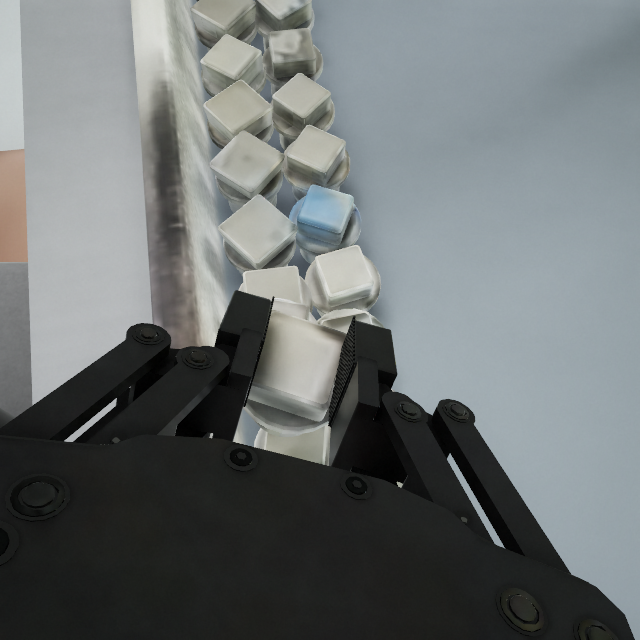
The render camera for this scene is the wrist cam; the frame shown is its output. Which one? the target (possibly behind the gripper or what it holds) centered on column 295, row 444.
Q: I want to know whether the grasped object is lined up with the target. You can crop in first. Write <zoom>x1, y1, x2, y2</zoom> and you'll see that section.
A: <zoom>190, 310, 410, 530</zoom>
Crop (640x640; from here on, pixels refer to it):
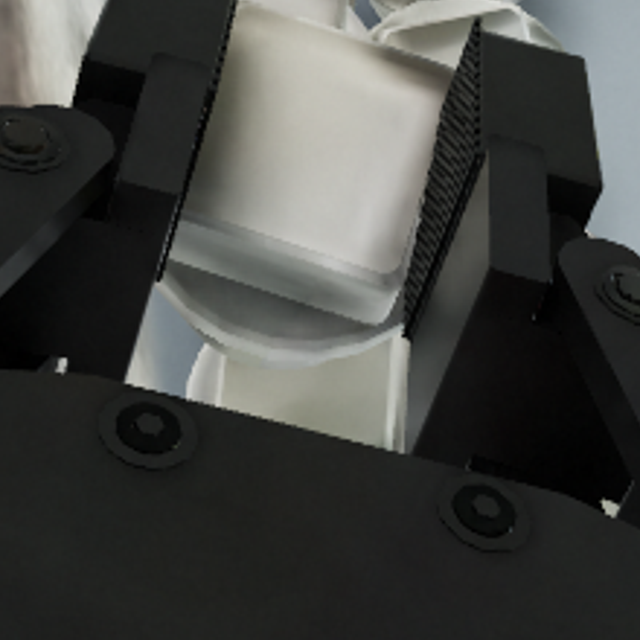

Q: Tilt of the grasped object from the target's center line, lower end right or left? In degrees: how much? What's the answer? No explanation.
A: 7° left

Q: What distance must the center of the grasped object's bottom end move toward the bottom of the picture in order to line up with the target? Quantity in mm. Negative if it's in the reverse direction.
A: 4.8

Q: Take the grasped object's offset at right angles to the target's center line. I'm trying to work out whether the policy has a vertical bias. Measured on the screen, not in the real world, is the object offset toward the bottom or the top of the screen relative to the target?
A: Top

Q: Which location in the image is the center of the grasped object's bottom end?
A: (277, 267)

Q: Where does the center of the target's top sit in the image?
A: (307, 390)

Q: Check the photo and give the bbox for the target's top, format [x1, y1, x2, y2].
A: [209, 296, 401, 487]

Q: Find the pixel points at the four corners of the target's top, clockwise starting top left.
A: (228, 296), (401, 310), (389, 487), (209, 474)

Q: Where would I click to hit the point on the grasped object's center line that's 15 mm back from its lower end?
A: (296, 202)

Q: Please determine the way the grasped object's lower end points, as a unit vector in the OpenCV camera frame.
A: [-0.15, 0.47, 0.87]
